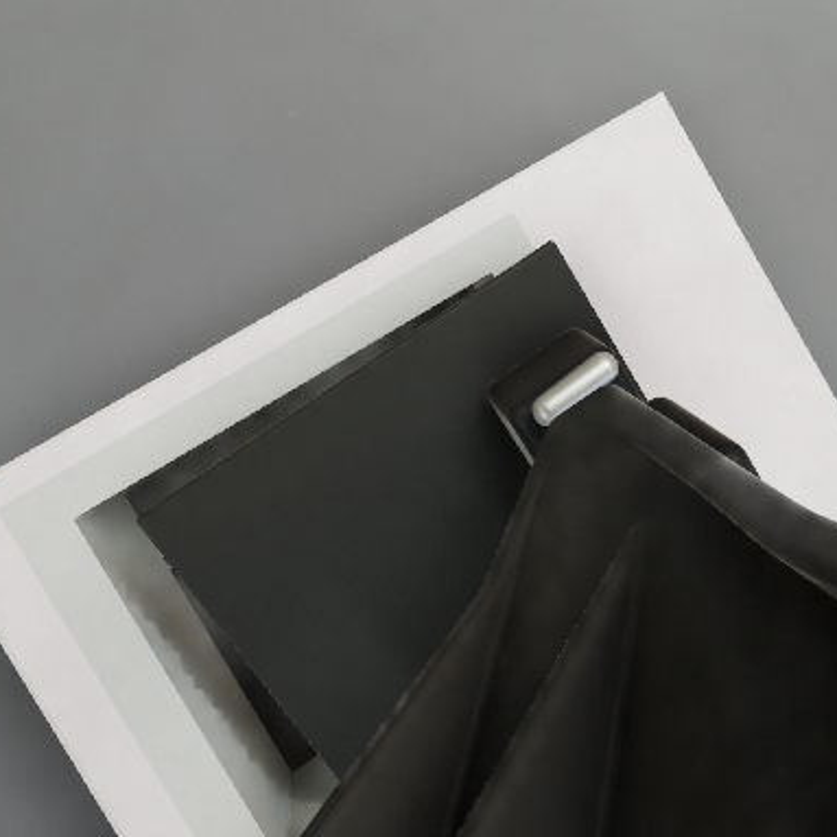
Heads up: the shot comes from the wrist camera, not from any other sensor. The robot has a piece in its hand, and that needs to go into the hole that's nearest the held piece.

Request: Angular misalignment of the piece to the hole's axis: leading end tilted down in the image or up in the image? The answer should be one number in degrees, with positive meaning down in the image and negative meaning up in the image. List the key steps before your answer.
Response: Leading end at (457, 523)
10 mm back along its center line: (473, 550)
If it were straight, that would be at (465, 538)
The difference has a component of 12.7 px down in the image
At about 7.03 px/mm, that's 12.7 / 7.03 = 1.8 mm
Its rear end leans asin(1.8 / 10) = 10° that way, so its leading end points up in the image
=> -10

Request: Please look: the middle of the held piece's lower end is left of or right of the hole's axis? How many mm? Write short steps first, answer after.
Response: Leading end at (457, 523), hole at (392, 556)
Gap along the axis ≈ 7.6 mm
Pushed straight in, it lands at (452, 513)
Its miss has a component of 59.9 px right
Scale that way ≈ 6.26 px/mm
Offset = 59.9 / 6.26 = 9.6 mm
=> right, 9.6 mm

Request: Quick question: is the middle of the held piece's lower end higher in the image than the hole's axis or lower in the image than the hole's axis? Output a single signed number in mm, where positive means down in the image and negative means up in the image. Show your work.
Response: Leading end at (457, 523), hole at (392, 556)
Gap along the axis ≈ 7.6 mm
Pushed straight in, it lands at (452, 513)
Its miss has a component of 40.1 px up in the image
Scale that way ≈ 6.36 px/mm
Offset = 40.1 / 6.36 = 6.3 mm
=> -6.3

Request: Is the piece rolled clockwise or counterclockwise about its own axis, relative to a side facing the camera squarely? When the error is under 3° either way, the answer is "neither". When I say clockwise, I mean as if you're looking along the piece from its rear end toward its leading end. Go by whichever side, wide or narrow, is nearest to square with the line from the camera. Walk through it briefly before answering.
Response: Across its leading end, its midline runs from (256, 670) to (640, 391)
Square to the camera, that would run from (248, 659) to (646, 402)
So it's rolled about 4° counterclockwise
=> counterclockwise

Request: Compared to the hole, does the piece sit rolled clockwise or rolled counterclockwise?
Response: counterclockwise

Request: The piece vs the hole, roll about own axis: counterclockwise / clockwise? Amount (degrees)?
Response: counterclockwise, 3°

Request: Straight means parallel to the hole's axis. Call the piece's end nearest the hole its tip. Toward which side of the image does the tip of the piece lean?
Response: Left

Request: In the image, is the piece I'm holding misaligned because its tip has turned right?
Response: No
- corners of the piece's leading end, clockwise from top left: (135, 515), (550, 238), (722, 530), (365, 809)
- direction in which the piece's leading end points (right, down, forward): [-0.33, -0.10, 0.94]
